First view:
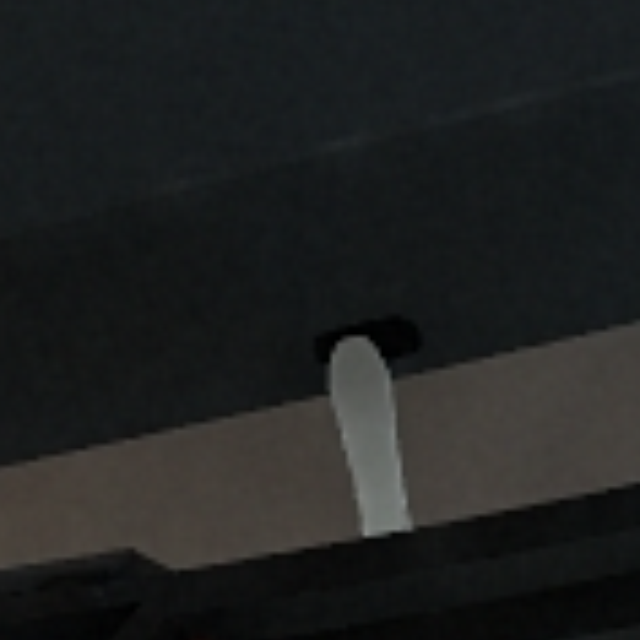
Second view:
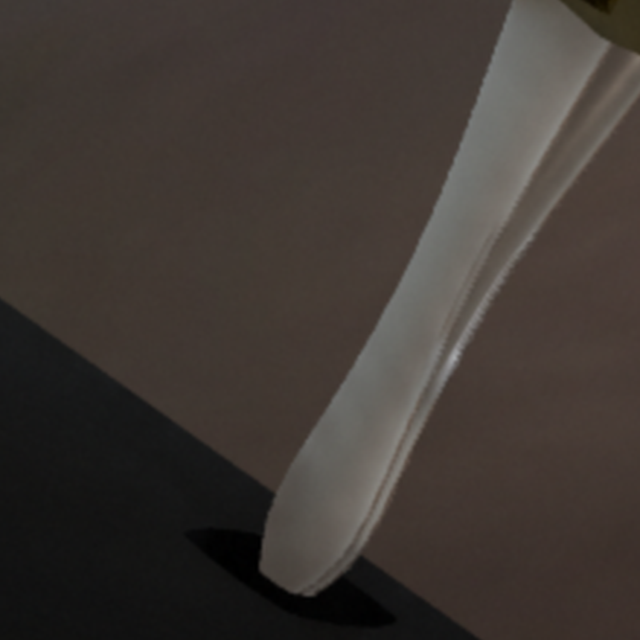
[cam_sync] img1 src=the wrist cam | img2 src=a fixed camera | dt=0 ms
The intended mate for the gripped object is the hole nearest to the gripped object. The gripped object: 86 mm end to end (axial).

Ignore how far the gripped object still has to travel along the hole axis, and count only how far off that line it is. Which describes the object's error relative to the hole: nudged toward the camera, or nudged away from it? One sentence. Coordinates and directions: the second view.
It's nudged toward the camera.

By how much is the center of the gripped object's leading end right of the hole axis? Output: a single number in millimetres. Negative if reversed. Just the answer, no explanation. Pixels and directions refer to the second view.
0

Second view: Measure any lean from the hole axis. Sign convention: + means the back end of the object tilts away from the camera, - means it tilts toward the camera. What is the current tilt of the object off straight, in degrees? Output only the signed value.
+4.5

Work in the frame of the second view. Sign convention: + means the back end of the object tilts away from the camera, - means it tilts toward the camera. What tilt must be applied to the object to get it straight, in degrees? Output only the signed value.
-4.5
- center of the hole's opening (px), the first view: (367, 344)
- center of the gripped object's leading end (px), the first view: (351, 341)
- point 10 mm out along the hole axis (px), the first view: (381, 429)
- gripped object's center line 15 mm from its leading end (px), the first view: (377, 475)
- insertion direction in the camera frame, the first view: [-0.15, -0.86, 0.49]
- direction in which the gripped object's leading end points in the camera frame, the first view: [-0.18, -0.89, 0.41]
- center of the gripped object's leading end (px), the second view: (285, 583)
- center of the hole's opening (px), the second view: (291, 577)
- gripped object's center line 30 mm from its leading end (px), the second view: (547, 107)
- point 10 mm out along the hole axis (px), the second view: (367, 420)
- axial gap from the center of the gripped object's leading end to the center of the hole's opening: 0 mm
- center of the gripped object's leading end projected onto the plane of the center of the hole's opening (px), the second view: (284, 586)
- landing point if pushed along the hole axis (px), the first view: (351, 339)
